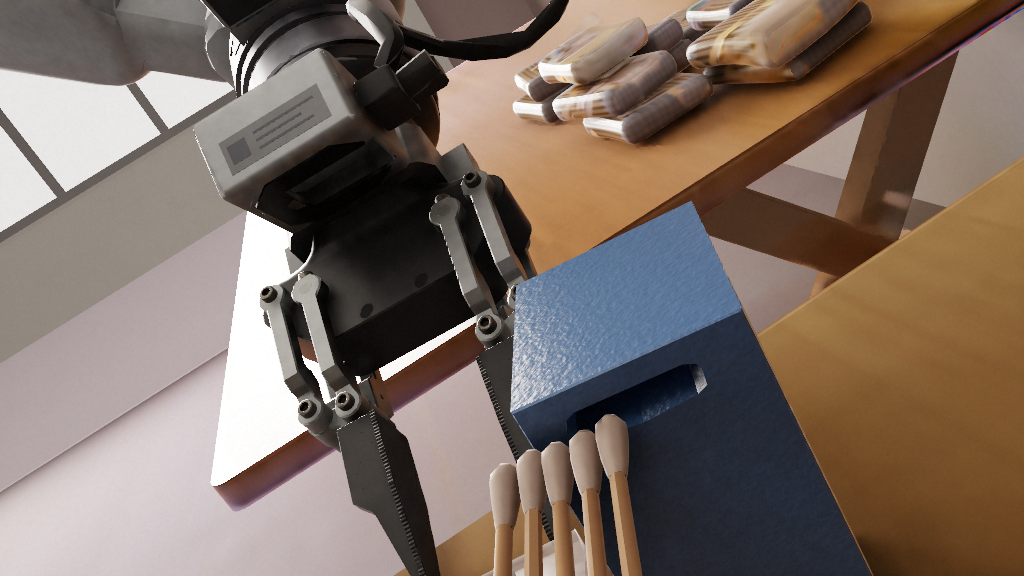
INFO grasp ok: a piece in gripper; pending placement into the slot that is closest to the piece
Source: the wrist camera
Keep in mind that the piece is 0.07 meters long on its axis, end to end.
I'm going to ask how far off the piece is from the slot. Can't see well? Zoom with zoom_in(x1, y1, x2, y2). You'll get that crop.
zoom_in(350, 96, 830, 576)
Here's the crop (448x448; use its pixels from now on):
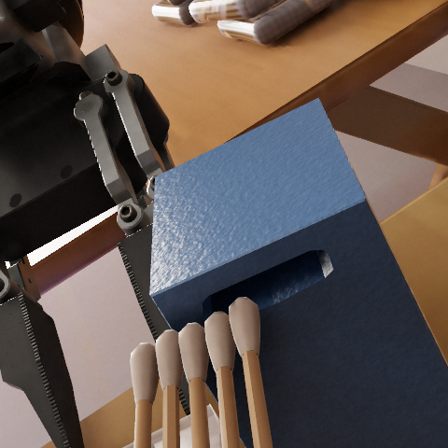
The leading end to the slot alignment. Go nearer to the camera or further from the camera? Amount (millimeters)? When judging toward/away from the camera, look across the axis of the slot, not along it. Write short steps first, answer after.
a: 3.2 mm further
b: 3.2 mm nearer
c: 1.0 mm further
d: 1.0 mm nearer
Leading end at [195, 324], slot at [267, 288]
Gap along the axis ≈ 3.1 mm
Pushed straight in, it lands at [195, 313]
Its miss has a component of 17.6 px further from the camera
Scale that way ≈ 5.53 px/mm
Offset = 17.6 / 5.53 = 3.2 mm
Final answer: b
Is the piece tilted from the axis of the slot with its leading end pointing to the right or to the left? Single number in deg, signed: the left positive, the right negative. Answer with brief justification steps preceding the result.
Leading end at [195, 324]
20 mm back along its center line: [200, 410]
If it were straight, that would be at [199, 410]
The difference has a component of 0.9 px to the right
At about 7.6 px/mm, that's 0.9 / 7.6 = 0.1 mm
Its rear end leans asin(0.1 / 20) = 0° that way
Final answer: 0
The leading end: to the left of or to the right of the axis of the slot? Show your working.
Leading end at [195, 324], slot at [267, 288]
Gap along the axis ≈ 3.1 mm
Pushed straight in, it lands at [195, 313]
Its miss has a component of 74.4 px to the left
Scale that way ≈ 6.49 px/mm
Offset = 74.4 / 6.49 = 11.5 mm
Final answer: left
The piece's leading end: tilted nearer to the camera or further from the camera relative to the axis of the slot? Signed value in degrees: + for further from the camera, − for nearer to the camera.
0
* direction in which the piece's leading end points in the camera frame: [0.02, -0.41, 0.91]
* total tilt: 0 deg
